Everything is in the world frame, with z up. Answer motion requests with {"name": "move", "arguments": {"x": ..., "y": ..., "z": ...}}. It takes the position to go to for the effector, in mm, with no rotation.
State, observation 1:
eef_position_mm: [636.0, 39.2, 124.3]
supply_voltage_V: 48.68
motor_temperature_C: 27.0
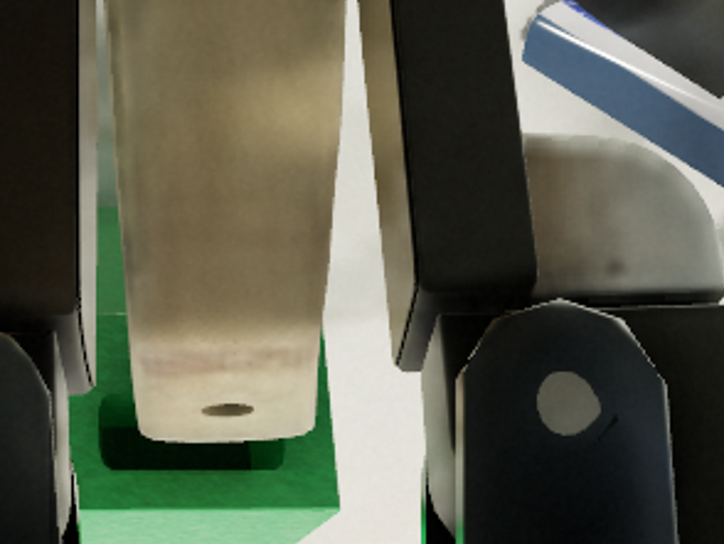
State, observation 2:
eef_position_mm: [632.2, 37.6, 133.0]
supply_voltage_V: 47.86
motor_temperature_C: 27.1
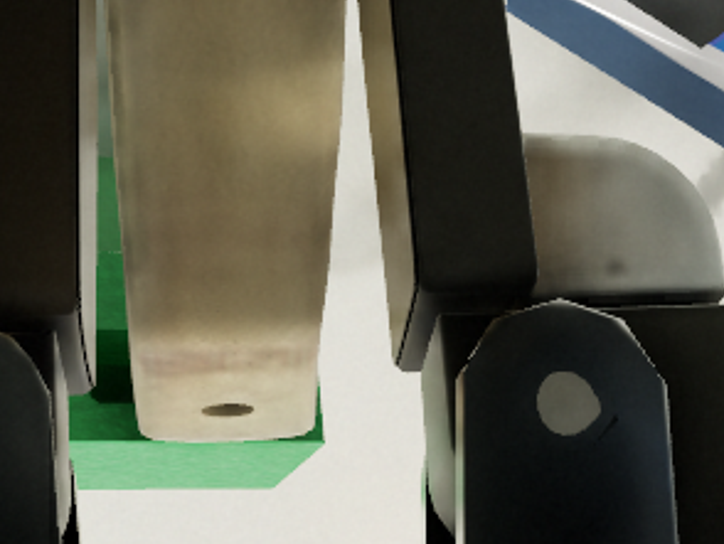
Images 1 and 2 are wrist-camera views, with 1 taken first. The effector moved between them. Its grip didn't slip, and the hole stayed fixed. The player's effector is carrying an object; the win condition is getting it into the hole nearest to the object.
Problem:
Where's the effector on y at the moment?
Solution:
37.6 mm
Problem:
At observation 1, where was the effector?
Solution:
[636.0, 39.2, 124.3]
